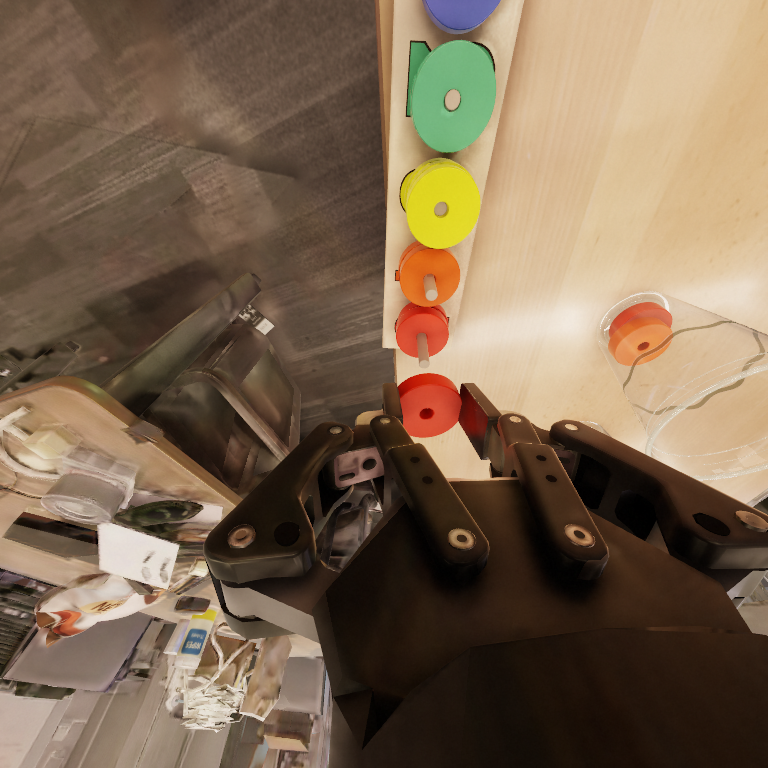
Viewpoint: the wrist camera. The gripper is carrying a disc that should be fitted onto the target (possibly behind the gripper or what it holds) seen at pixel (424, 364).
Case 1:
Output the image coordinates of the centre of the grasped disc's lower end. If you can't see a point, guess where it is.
(424,400)
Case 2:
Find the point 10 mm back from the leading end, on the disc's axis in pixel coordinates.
(427,412)
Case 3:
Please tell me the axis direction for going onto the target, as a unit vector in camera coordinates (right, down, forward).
[0.03, -0.66, 0.75]
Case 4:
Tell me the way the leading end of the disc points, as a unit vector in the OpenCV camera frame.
[-0.06, -0.59, 0.81]
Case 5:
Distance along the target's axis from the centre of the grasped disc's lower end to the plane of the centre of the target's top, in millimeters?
32.8 mm
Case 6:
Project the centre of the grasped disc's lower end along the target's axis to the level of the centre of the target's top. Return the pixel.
(420,363)
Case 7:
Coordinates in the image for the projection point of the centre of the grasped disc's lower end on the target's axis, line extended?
(428,401)
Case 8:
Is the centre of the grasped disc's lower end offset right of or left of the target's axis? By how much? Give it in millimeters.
2.1 mm left
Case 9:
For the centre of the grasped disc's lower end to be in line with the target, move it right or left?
Right
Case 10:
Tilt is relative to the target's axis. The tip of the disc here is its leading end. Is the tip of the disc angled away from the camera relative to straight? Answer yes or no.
yes
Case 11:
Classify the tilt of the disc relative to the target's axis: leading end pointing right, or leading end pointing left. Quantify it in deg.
5.9° left
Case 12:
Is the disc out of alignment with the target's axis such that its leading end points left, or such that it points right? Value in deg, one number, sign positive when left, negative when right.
5.9
